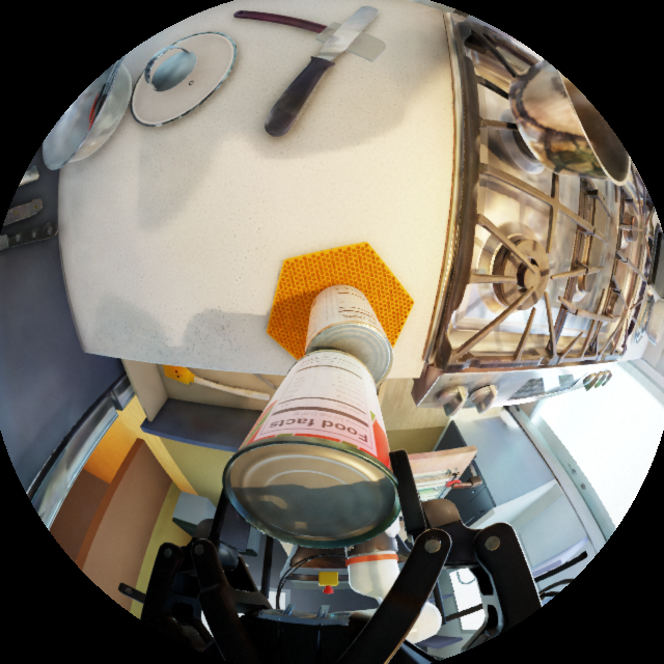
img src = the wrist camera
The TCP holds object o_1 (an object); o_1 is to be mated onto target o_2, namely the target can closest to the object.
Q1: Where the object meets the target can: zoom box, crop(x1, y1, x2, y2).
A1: crop(200, 150, 580, 530)
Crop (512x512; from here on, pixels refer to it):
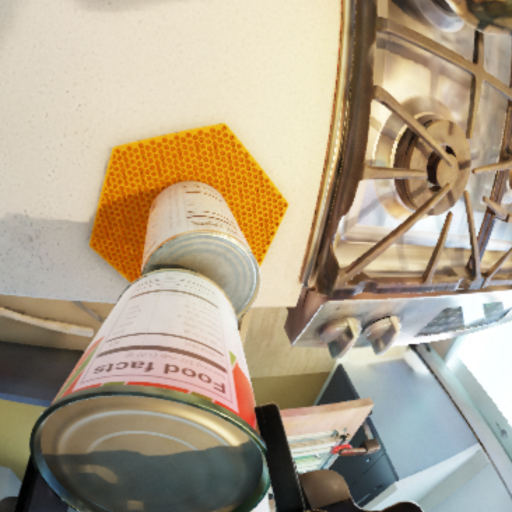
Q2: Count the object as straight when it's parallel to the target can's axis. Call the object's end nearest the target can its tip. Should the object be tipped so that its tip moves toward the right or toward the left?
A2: Its tip should move toward the left.
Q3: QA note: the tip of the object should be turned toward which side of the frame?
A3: Left
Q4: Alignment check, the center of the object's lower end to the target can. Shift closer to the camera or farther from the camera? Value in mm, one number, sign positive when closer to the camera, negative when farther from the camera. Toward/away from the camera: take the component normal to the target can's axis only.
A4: 18.9
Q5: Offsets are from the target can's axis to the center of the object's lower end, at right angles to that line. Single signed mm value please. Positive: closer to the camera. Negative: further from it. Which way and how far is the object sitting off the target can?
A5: -18.9
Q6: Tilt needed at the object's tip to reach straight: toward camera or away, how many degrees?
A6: Toward, 15.3°
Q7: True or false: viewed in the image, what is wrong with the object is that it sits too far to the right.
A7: False
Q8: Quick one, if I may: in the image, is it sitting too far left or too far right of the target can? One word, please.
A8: left
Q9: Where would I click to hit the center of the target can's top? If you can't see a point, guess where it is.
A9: [201, 288]
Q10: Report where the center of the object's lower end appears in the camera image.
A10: [174, 328]
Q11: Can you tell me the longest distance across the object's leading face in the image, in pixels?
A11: 124
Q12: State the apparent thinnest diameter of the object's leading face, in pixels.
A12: 111
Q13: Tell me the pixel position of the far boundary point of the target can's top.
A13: [204, 334]
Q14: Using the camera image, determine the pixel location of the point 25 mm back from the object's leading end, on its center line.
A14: [170, 349]
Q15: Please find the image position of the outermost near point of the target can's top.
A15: [197, 231]
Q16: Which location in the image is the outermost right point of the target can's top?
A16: [261, 281]
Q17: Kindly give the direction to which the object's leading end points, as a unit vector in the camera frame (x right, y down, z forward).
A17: [0.06, -0.19, 0.98]
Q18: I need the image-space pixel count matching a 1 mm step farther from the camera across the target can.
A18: 1.4
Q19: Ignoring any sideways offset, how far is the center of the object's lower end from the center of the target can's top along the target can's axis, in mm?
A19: 12.9 mm
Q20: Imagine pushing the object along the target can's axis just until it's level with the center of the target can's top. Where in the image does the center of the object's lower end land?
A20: [173, 315]
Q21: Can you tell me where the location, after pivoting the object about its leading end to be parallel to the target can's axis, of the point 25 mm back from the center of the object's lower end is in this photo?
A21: [175, 358]
